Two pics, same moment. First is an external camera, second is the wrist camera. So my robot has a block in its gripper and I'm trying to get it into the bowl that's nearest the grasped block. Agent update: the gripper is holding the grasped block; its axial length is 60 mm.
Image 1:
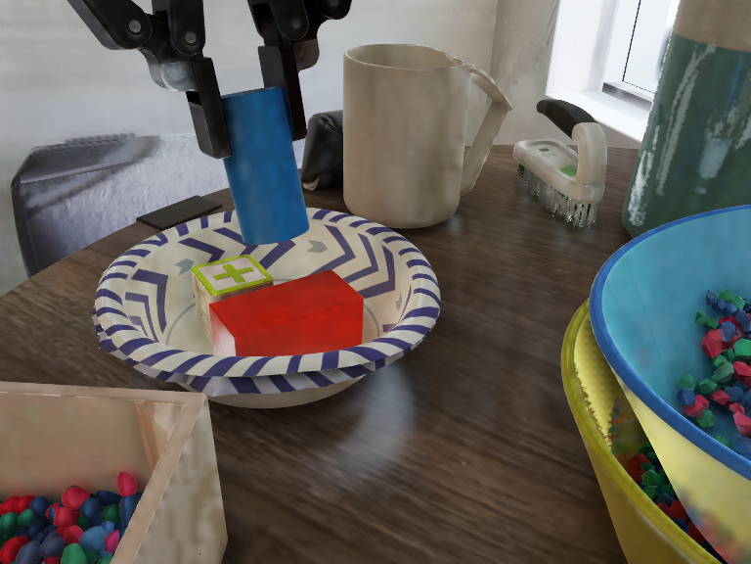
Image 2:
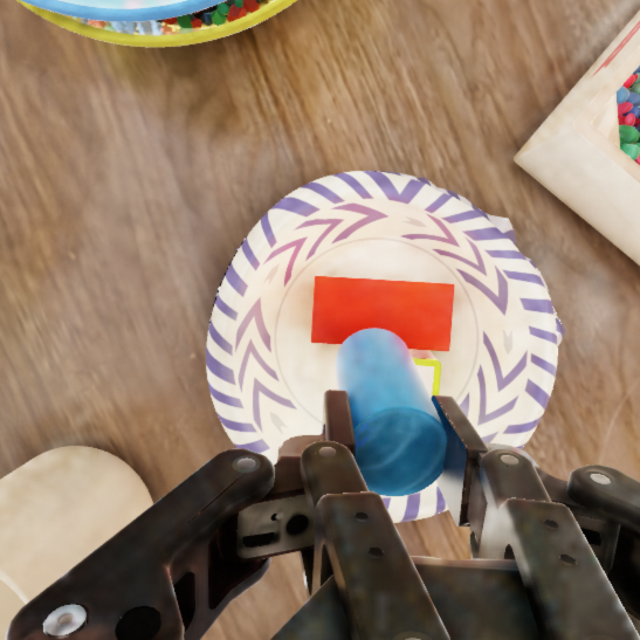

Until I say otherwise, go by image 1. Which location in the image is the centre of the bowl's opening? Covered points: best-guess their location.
(273, 273)
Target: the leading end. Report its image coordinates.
(276, 234)
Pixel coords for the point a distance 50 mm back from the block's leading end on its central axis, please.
(250, 117)
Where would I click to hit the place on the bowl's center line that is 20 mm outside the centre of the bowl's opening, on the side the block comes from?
(271, 233)
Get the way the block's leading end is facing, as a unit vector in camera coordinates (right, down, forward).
[0.16, 0.92, 0.35]
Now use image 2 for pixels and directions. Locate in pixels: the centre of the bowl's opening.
(376, 353)
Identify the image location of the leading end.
(372, 363)
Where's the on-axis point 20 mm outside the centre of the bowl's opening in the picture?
(380, 362)
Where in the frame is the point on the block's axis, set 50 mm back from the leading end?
(392, 434)
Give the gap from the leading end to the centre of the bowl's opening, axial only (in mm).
18.7 mm
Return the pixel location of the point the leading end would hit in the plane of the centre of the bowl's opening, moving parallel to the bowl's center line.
(370, 354)
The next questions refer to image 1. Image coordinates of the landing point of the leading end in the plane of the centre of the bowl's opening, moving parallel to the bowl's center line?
(278, 271)
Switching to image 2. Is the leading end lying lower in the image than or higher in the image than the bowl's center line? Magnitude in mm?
Lower, 0.4 mm
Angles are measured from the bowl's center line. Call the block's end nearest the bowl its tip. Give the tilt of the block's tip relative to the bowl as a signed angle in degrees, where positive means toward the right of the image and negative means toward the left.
-3.3°
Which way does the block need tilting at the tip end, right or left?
Right
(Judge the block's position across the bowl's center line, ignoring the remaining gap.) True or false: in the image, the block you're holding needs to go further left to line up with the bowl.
False
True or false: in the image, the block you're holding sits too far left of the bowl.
True
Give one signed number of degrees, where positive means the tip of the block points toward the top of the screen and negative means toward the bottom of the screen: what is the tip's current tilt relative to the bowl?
14.0
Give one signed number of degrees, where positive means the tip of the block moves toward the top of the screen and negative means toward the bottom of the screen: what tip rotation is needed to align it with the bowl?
-14.0
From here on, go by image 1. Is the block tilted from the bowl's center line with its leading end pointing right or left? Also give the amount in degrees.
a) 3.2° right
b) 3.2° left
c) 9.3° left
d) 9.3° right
d
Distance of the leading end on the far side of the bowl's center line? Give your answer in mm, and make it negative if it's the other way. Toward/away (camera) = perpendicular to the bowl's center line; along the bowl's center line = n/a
1.6
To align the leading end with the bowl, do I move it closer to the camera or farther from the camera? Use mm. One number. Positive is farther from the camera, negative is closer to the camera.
-1.6
